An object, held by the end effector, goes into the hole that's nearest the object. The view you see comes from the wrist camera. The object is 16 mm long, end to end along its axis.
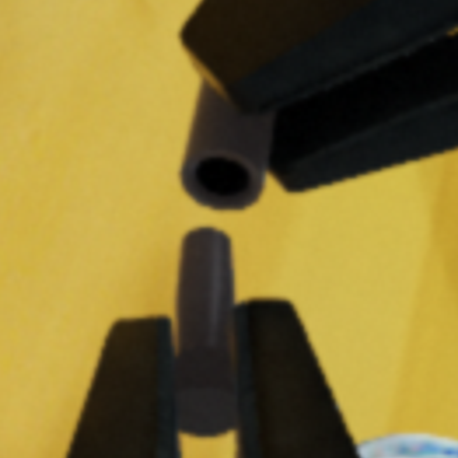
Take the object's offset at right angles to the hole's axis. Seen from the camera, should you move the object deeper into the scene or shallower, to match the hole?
Deeper
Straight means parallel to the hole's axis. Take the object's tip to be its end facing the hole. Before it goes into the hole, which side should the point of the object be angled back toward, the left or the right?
It should be angled back toward the right.
